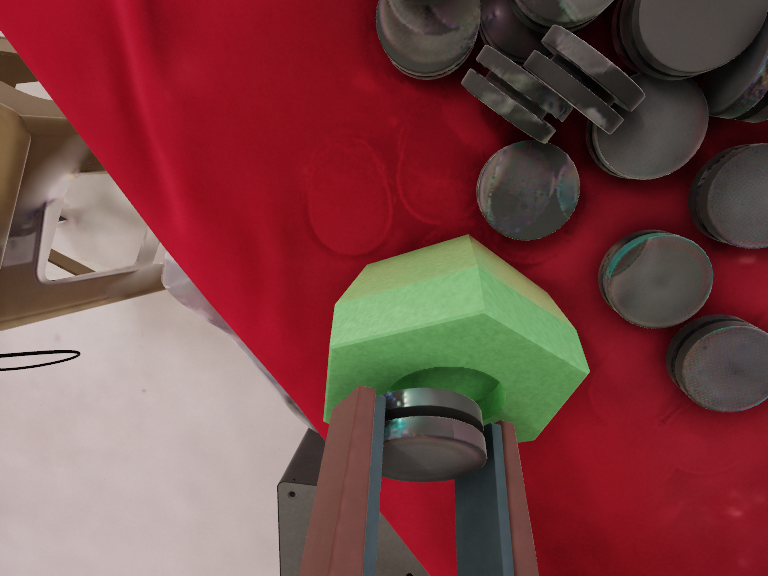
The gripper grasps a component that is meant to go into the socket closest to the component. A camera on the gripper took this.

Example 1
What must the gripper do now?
Tilt the component's rear end 3° toward the camera, pivoting on its leading end. Move the component 7 mm right and 6 mm away from the camera. Then slide it straight in.
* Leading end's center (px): [421, 415]
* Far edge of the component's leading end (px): [423, 439]
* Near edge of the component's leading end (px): [418, 386]
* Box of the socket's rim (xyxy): [386, 366, 505, 428]
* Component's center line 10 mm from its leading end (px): [422, 451]
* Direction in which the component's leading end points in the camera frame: [0.02, -0.76, 0.65]
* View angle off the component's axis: 65°
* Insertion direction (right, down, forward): [0.02, -0.72, 0.69]
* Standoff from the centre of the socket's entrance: 8 mm
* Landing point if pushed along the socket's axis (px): [420, 390]
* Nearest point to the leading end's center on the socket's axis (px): [447, 425]
